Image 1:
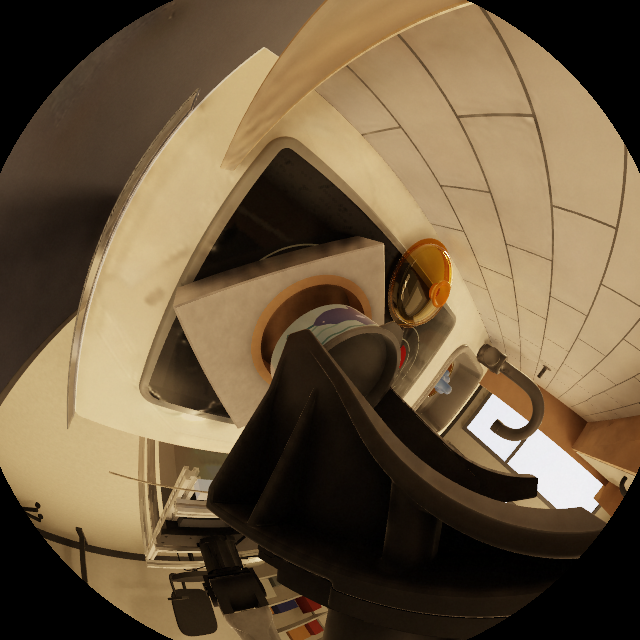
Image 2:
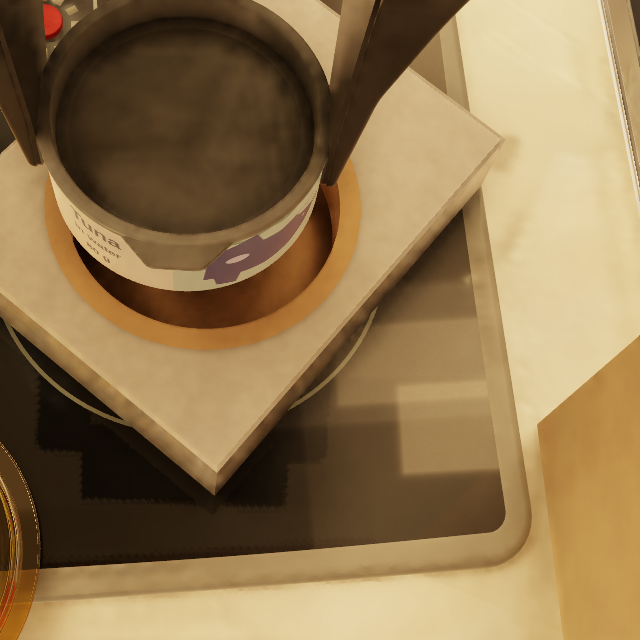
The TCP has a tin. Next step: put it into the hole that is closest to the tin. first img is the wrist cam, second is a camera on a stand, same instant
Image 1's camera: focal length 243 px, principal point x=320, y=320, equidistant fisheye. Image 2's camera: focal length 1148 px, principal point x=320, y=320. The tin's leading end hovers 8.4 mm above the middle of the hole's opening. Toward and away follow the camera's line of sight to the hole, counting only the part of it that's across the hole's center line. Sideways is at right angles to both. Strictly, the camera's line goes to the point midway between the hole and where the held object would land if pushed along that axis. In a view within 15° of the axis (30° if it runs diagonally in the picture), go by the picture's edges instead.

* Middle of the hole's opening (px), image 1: x=317, y=340
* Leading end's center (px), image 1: x=324, y=356
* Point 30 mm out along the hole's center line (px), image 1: x=344, y=369
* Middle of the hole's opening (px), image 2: x=205, y=200
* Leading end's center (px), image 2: x=187, y=167
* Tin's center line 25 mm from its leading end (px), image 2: x=186, y=117
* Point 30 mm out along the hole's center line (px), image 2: x=206, y=142
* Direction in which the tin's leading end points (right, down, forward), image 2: [-0.10, 0.32, 0.94]
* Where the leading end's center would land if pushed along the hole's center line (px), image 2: x=187, y=182
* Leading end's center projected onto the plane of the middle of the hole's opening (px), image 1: x=317, y=349
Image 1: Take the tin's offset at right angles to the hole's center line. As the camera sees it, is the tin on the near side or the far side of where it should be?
the far side
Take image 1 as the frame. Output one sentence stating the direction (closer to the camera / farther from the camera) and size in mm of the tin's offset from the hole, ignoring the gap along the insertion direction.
The tin is 5.6 mm farther from the camera.
